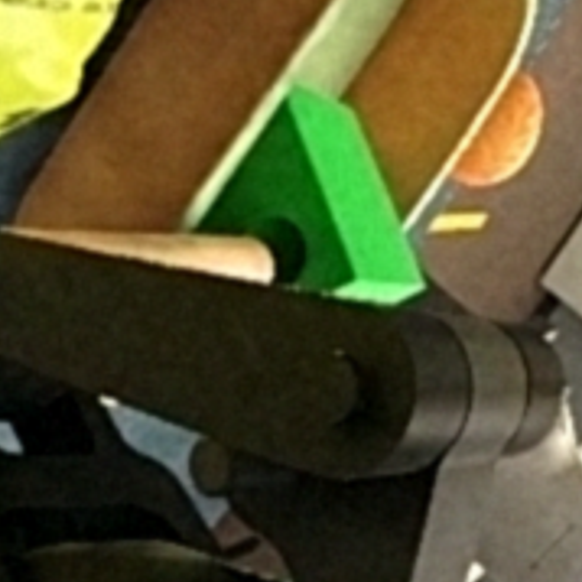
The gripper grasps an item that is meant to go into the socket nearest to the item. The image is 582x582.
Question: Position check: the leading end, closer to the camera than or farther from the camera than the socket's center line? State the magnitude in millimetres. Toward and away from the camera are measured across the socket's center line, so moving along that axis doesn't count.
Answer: farther, 1.1 mm
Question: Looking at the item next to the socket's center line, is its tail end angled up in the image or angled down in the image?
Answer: down
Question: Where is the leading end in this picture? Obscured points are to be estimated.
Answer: (254, 267)
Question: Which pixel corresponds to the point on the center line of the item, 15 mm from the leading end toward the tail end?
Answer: (221, 267)
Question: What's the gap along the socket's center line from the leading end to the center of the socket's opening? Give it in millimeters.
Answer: 5.9 mm
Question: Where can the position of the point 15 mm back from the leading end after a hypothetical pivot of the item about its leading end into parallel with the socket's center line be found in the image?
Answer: (222, 263)
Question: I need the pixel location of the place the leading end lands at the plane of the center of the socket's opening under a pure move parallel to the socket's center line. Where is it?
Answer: (265, 268)
